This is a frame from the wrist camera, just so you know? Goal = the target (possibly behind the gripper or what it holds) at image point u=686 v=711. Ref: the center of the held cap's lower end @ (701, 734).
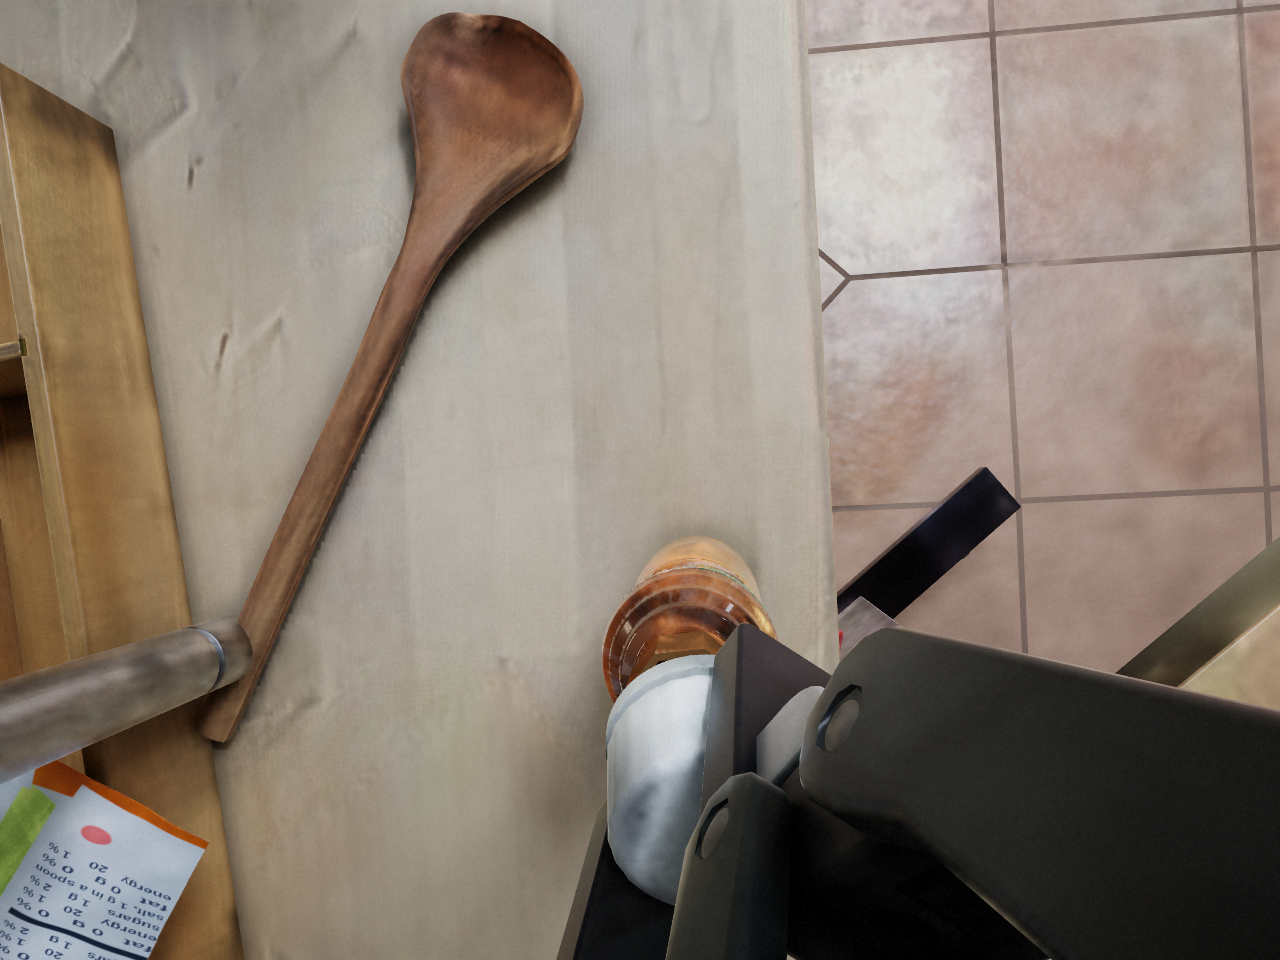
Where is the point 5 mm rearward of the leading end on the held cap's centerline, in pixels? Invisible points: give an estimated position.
(704, 757)

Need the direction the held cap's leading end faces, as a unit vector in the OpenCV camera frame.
[0.00, -0.36, 0.93]

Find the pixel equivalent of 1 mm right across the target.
5.4

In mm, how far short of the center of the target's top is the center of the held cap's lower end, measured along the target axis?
23.7 mm

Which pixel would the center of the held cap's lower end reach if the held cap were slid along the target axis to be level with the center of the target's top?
(701, 691)

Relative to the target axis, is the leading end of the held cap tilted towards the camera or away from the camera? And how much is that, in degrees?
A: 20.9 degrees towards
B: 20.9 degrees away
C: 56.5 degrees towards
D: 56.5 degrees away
A

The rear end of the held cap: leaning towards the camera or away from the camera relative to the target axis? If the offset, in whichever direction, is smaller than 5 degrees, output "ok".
Away

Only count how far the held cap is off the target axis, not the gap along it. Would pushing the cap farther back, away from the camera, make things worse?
No

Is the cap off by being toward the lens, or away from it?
Toward the lens, 3.9 mm.

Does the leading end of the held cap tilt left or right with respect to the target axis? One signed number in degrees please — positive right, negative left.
-4.6
